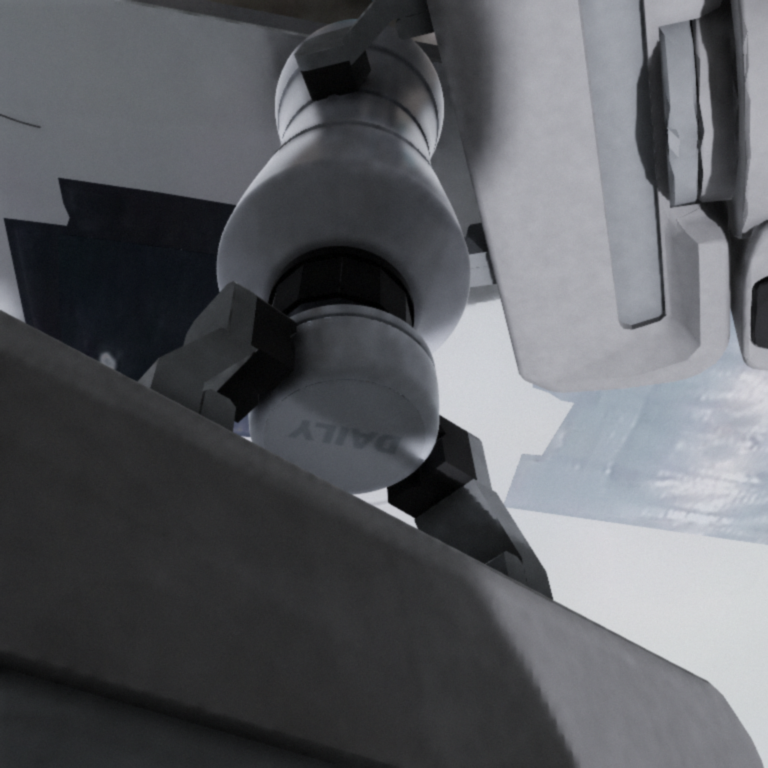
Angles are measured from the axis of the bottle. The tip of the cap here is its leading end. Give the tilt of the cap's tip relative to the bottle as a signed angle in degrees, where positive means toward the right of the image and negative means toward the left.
-4°
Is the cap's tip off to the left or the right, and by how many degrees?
The left, 4°
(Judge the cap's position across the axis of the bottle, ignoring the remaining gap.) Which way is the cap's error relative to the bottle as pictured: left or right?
Right
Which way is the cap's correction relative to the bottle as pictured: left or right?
Left
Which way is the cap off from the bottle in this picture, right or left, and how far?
Right, 1.8 mm
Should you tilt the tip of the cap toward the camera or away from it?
away
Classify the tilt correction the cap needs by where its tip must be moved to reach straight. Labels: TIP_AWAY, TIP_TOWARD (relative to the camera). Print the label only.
TIP_AWAY
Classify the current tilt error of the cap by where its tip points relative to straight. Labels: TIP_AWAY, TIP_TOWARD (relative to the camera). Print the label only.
TIP_TOWARD
